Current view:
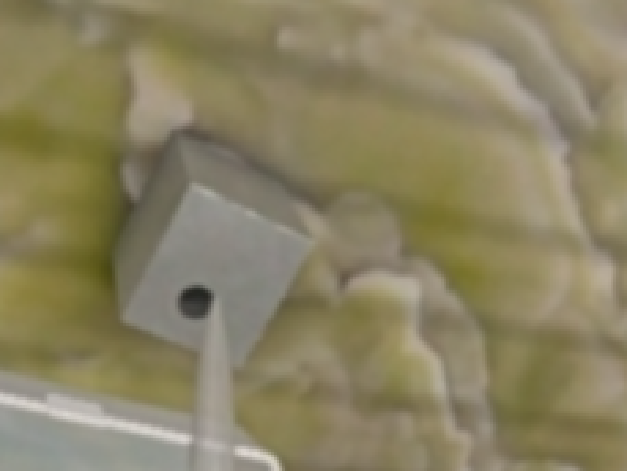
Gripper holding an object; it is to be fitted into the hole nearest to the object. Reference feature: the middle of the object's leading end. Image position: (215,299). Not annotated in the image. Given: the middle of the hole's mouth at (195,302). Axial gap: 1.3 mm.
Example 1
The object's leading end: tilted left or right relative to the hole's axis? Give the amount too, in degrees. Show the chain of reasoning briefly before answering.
Leading end at (215,299)
50 mm back along its center line: (214,373)
If it were straight, that would be at (240,381)
The difference has a component of 23.1 px left
At about 3.8 px/mm, that's 23.1 / 3.8 = 6.1 mm
Its rear end leans asin(6.1 / 50) = 7° that way, so its leading end points right
Answer: 7° right

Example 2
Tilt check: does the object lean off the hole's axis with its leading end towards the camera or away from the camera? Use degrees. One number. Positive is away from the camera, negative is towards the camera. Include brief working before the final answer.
If it were straight, the object would be seen about 27° from end-on
It's seen about 23° from end-on
Its rear end leans 27 - 23 = 4° towards the camera, so its leading end points away from the camera
Answer: +4

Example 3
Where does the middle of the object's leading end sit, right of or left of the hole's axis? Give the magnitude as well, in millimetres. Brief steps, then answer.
Leading end at (215,299), hole at (195,302)
Gap along the axis ≈ 1.3 mm
Pushed straight in, it lands at (215,297)
Its miss has a component of 19.7 px right
Scale that way ≈ 3.23 px/mm
Offset = 19.7 / 3.23 = 6.1 mm
Answer: 6.1 mm right
